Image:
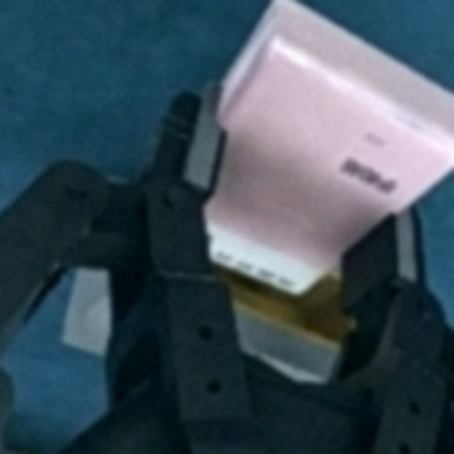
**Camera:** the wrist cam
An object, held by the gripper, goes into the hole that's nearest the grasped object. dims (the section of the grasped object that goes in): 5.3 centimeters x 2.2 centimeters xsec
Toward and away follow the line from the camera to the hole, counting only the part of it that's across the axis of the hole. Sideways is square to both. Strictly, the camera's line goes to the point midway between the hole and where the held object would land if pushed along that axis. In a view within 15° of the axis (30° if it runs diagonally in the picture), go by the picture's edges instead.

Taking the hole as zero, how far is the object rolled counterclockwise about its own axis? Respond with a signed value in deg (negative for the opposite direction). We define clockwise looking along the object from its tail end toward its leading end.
-2
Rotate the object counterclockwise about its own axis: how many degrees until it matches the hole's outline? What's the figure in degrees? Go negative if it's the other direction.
2
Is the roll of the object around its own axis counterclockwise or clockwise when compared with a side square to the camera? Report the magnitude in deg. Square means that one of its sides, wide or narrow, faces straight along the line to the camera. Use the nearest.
Counterclockwise, 23 degrees
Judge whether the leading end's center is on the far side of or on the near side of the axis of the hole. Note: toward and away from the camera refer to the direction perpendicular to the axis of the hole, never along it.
Near side
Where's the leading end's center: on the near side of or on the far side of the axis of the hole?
Near side
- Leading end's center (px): (229, 242)
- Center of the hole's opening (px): (286, 287)
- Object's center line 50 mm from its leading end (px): (318, 139)
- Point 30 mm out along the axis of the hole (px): (346, 248)
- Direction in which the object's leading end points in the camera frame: [-0.49, 0.52, 0.70]
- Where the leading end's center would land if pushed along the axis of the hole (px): (224, 246)
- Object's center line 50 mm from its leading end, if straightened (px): (331, 155)
